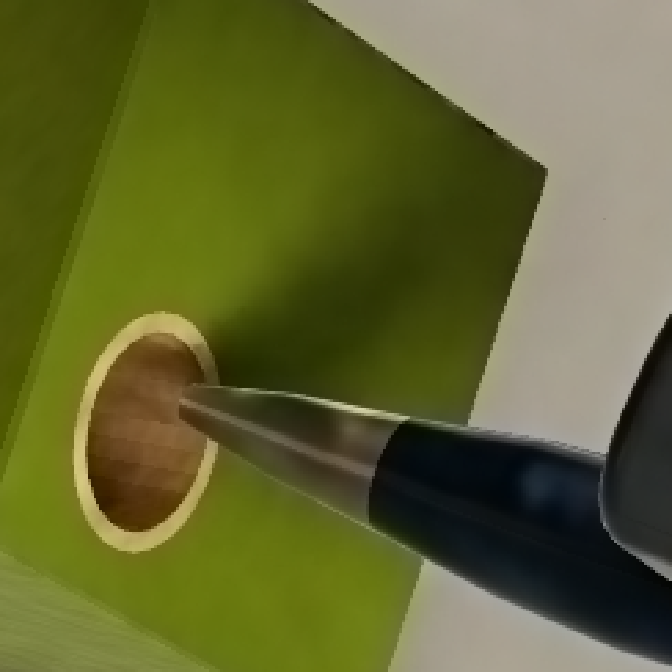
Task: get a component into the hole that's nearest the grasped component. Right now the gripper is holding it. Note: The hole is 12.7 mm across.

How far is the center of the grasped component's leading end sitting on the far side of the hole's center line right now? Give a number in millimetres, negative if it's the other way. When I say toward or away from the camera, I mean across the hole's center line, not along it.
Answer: 1.0

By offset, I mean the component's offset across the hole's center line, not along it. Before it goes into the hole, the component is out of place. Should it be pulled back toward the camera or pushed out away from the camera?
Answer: Pulled back

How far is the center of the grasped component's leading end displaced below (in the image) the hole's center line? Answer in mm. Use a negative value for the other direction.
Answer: -2.3

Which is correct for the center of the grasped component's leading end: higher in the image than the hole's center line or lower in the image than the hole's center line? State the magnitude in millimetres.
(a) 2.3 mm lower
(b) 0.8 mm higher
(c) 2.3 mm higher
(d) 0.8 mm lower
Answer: c

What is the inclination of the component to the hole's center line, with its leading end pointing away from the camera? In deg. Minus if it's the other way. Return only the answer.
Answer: -13

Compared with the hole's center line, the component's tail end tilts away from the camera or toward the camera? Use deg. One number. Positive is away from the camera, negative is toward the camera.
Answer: 13

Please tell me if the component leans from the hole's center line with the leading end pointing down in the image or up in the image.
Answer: Up

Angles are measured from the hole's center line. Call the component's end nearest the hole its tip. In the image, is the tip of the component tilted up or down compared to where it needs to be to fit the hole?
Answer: up

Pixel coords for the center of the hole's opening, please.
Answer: (148, 432)

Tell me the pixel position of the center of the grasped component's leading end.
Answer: (187, 401)

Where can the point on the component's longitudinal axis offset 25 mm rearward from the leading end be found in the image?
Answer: (538, 524)

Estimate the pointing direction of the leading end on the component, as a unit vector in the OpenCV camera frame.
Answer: [-0.87, -0.31, 0.38]

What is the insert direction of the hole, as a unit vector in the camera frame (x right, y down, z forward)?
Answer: [-0.80, -0.16, 0.59]

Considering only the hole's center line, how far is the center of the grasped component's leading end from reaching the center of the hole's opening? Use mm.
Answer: 1.8 mm

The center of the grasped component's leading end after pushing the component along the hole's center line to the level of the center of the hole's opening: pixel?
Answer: (164, 397)

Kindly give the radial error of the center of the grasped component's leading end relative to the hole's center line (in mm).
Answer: 2.6 mm
